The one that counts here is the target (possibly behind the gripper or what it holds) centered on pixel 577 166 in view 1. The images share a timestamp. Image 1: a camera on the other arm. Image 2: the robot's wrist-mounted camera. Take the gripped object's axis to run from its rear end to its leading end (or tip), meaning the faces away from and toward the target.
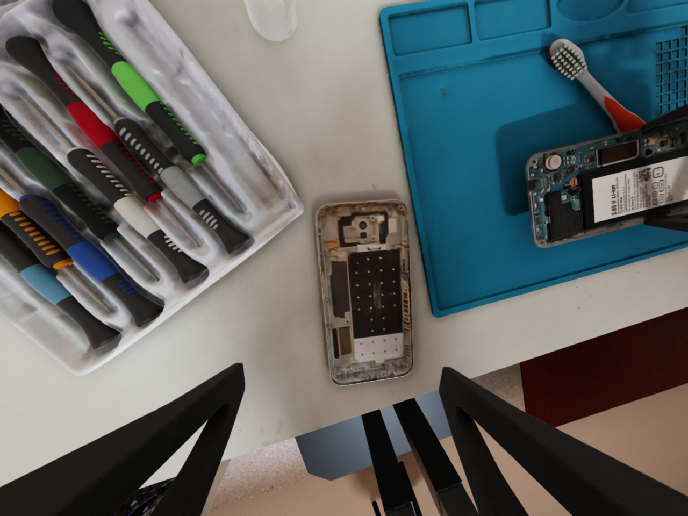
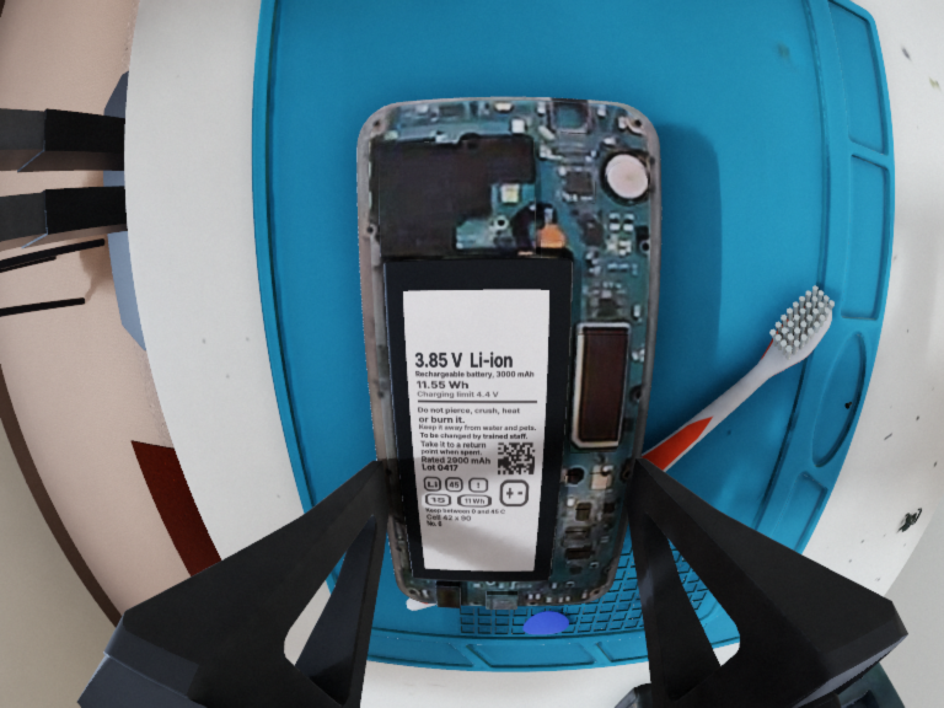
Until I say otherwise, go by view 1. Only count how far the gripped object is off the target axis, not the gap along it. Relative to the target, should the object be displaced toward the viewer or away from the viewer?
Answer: Toward the viewer

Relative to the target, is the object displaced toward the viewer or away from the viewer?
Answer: Away from the viewer

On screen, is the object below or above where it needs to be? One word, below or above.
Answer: below

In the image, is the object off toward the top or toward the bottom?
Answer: Bottom

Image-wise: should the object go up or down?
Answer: Up

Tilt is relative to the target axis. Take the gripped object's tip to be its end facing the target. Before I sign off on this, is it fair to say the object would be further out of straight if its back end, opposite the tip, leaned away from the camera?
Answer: No
